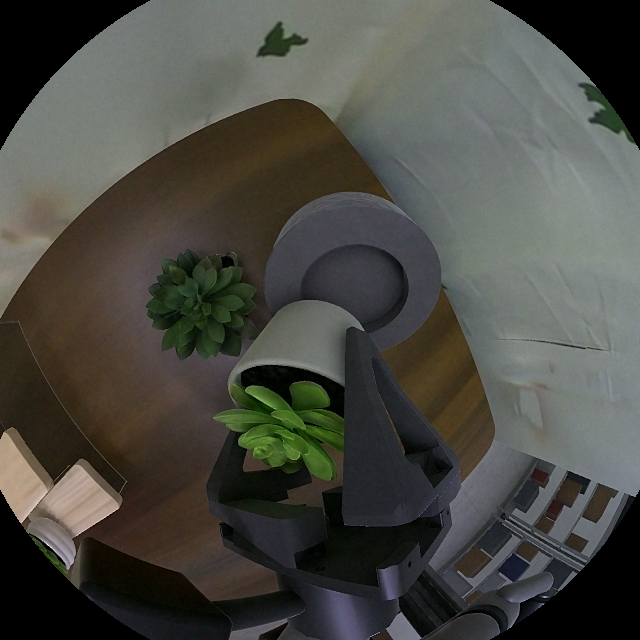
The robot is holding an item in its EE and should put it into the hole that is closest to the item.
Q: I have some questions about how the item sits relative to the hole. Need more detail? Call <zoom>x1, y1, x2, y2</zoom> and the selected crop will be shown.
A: <zoom>140, 180, 490, 530</zoom>
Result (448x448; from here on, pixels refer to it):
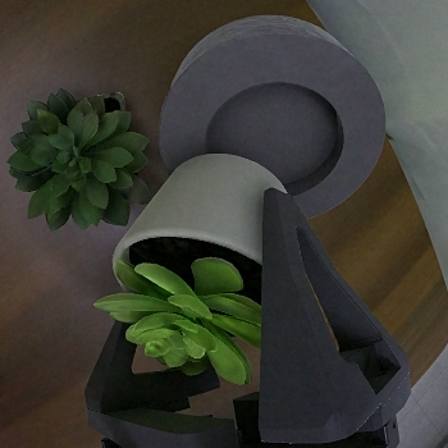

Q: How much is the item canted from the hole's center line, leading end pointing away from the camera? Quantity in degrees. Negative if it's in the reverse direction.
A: +3

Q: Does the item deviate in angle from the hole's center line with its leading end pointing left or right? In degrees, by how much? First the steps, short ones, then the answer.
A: Leading end at (227, 204)
50 mm back along its center line: (200, 294)
If it were straight, that would be at (225, 299)
The difference has a component of 23.8 px left
At about 2.7 px/mm, that's 23.8 / 2.7 = 8.8 mm
Its rear end leans asin(8.8 / 50) = 10° that way, so its leading end points right
Answer: right, 10 degrees

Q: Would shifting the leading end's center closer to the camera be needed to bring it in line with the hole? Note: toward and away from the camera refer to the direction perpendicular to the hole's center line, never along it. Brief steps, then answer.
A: Leading end at (227, 204), hole at (275, 148)
Gap along the axis ≈ 7.8 mm
Pushed straight in, it lands at (227, 193)
Its miss has a component of 42.5 px farther from the camera
Scale that way ≈ 1.69 px/mm
Offset = 42.5 / 1.69 = 25.1 mm
Answer: yes

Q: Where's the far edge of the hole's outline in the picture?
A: (275, 199)

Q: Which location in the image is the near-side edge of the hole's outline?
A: (274, 82)

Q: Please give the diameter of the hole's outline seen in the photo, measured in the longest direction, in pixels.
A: 140 px

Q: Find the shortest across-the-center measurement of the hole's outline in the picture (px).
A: 116 px

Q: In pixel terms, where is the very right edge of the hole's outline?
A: (343, 144)

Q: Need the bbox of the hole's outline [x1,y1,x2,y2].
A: [204, 82, 343, 199]

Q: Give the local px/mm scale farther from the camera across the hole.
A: 1.9

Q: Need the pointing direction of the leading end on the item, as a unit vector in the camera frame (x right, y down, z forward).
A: [0.19, -0.61, 0.77]
